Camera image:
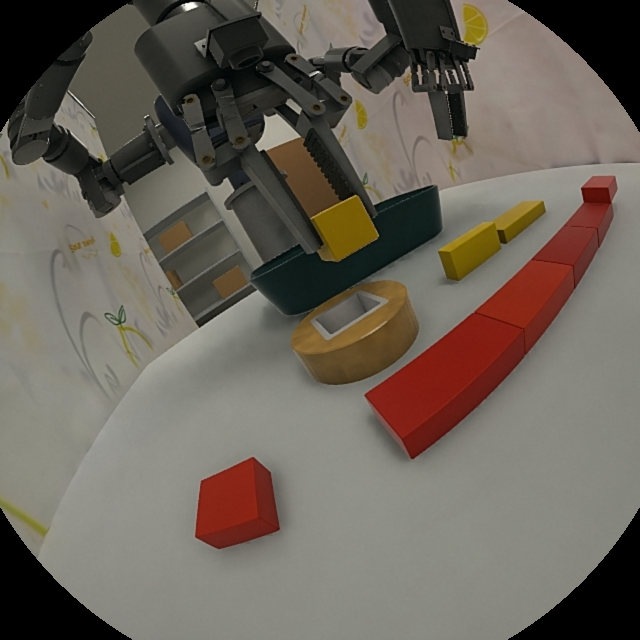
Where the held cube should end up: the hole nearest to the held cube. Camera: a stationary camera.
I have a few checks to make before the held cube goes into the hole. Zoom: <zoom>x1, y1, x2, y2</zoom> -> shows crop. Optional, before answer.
<zoom>260, 150, 470, 360</zoom>
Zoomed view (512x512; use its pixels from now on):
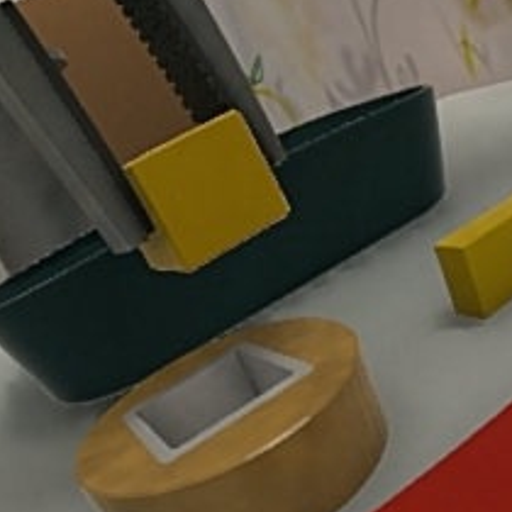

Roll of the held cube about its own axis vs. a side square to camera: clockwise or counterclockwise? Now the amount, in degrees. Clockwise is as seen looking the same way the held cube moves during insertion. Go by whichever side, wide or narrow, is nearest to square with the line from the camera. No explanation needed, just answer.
Counterclockwise, 19°

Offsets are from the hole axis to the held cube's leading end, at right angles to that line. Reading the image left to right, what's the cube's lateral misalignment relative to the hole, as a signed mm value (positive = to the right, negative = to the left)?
+18 mm

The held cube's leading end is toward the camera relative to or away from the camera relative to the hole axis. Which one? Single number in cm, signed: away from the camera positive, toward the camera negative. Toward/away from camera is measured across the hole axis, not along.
1.4

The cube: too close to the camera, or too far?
Too far

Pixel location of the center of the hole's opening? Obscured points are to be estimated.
(209, 393)

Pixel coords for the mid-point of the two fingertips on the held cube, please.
(194, 197)

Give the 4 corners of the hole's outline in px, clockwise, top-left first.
(134, 412), (237, 349), (296, 372), (172, 451)

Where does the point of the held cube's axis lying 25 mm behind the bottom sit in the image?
(168, 151)

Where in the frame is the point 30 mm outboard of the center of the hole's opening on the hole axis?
(149, 281)

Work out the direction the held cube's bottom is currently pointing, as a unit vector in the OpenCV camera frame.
[0.48, 0.81, 0.34]

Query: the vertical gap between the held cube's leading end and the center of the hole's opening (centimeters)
2.8 cm

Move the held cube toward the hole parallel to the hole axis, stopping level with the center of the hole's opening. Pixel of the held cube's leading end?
(267, 343)
